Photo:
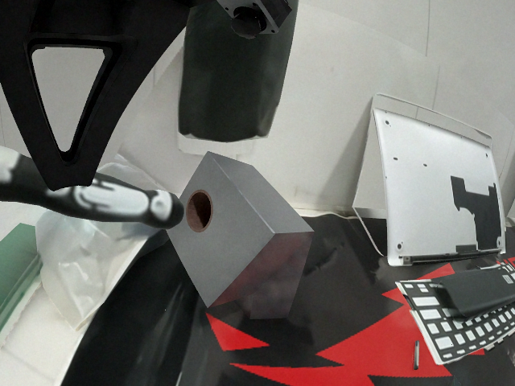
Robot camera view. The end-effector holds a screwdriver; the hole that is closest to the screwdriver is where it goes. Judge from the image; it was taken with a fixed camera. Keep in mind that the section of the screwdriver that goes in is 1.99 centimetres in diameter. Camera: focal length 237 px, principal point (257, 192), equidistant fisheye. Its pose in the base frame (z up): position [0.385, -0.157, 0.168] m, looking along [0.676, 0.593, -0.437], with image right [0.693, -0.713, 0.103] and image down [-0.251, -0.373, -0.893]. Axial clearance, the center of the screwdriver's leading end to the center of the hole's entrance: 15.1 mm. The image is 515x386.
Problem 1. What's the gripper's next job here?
Swing the screwdriver's rear end 5° down in the image and 3° farther from the camera, pivoting on its leading end. Shift the screwdriver 2 mm up in the image and 1 mm closer to the camera. Then guide it straight in.

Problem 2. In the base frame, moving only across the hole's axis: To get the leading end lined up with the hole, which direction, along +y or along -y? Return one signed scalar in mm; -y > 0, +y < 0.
0

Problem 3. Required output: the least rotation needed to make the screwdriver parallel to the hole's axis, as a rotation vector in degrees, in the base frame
[0, -6, -1]

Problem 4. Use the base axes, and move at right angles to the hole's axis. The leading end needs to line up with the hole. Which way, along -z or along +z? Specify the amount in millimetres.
+z, 2 mm

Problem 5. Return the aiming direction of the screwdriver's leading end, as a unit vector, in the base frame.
[0.88, 0.02, -0.48]

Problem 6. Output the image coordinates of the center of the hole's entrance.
(198, 210)

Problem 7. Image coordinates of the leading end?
(176, 212)

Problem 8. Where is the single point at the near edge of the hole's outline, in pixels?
(211, 211)

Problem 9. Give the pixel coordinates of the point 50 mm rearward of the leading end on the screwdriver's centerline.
(89, 195)

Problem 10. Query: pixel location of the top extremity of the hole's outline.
(200, 192)

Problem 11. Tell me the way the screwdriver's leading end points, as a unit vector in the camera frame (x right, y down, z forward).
[0.55, 0.20, 0.81]

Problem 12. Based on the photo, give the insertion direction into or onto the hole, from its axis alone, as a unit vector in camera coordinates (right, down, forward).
[0.60, 0.12, 0.79]

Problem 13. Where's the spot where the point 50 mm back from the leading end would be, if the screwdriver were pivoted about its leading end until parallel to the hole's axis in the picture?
(86, 204)

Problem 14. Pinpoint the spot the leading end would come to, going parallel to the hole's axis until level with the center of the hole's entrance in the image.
(197, 214)
